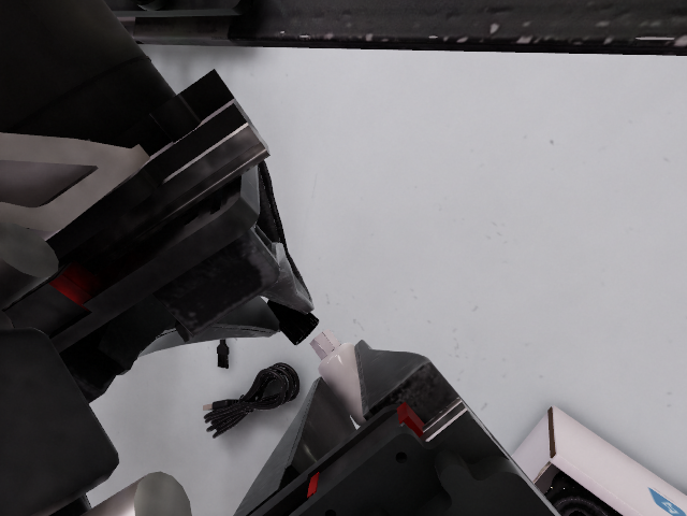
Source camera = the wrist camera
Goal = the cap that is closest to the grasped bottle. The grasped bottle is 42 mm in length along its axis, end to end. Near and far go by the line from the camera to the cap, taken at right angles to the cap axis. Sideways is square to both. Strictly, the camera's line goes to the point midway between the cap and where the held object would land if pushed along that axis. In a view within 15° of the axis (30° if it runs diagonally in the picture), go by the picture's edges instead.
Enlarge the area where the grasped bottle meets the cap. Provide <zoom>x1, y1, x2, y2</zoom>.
<zoom>270, 290, 380, 400</zoom>
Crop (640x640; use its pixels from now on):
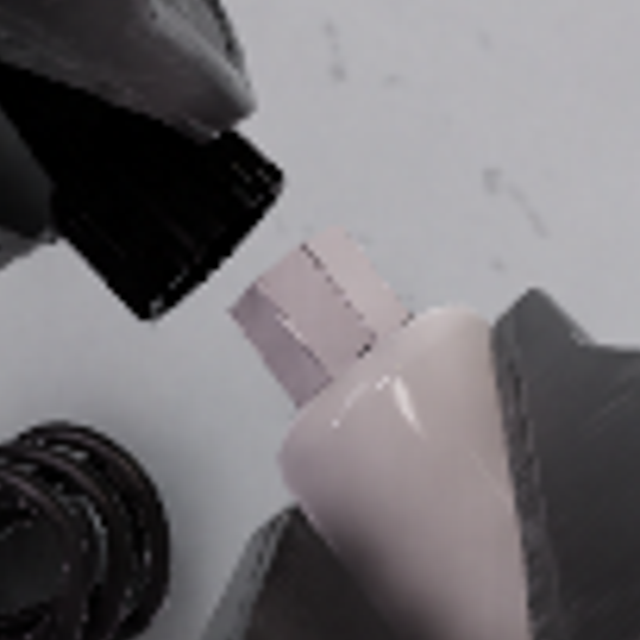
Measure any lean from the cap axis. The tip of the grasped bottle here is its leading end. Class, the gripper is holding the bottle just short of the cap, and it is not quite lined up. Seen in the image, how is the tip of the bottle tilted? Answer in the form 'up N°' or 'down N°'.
up 7.5°
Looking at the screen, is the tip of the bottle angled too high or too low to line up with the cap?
Too high
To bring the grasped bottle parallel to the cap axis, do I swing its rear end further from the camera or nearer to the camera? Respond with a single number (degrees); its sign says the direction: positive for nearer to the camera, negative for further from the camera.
-5.2
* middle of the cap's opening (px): [218, 251]
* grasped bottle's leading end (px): [287, 271]
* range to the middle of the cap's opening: 18.5 cm
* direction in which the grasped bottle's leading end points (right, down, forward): [-0.62, -0.72, 0.30]
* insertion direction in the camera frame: [-0.72, -0.66, 0.19]
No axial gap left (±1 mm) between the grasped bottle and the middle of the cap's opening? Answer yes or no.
no
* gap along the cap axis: 5.1 mm
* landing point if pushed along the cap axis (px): [241, 227]
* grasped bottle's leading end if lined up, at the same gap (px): [263, 296]
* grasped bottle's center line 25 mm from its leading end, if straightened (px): [517, 500]
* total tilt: 9.2°
